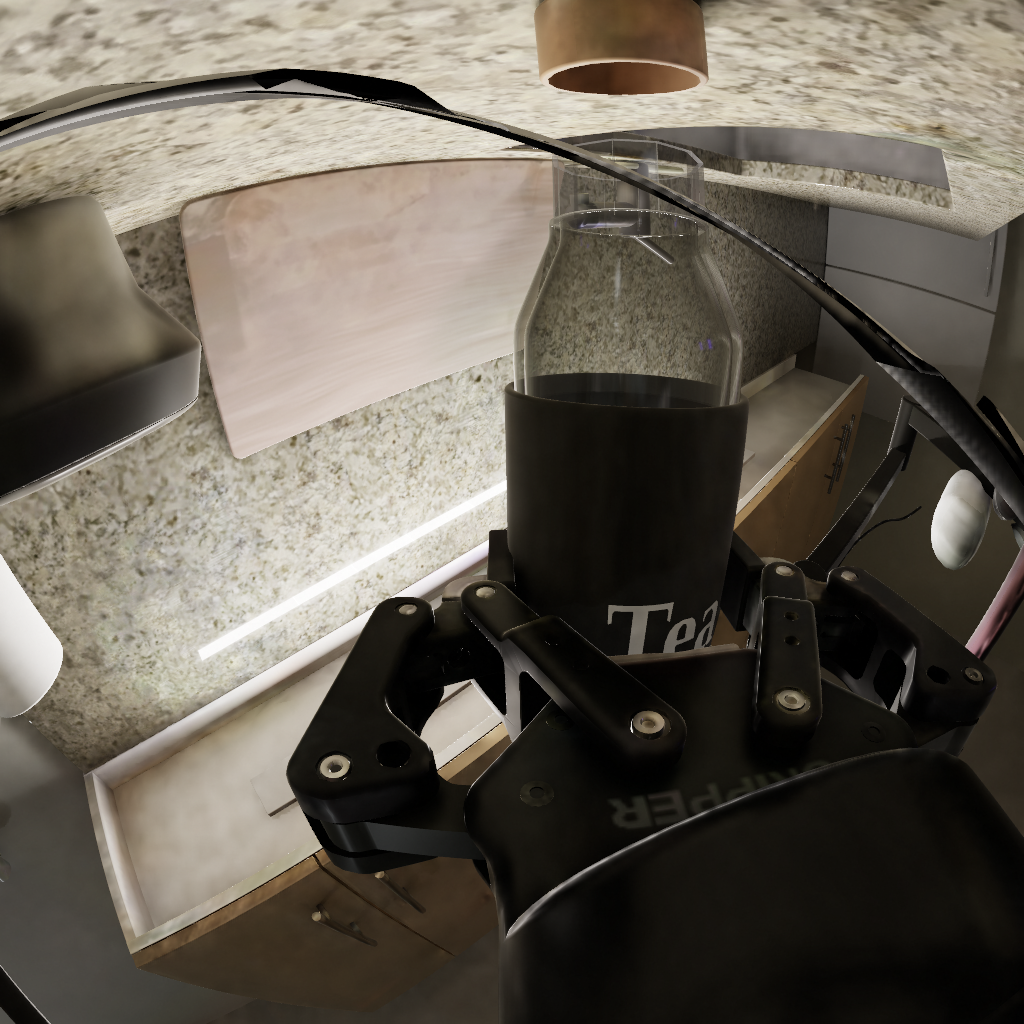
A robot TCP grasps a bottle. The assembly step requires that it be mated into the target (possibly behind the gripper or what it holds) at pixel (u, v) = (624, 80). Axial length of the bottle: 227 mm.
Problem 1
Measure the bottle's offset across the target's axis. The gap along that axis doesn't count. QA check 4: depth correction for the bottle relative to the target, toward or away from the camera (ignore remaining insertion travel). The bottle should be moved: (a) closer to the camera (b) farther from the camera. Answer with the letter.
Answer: b
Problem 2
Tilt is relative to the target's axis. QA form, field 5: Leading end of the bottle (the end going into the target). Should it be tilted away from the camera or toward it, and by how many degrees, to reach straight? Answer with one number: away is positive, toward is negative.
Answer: -13°
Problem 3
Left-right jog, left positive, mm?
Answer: -0.7 mm
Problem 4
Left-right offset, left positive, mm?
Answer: 0.7 mm
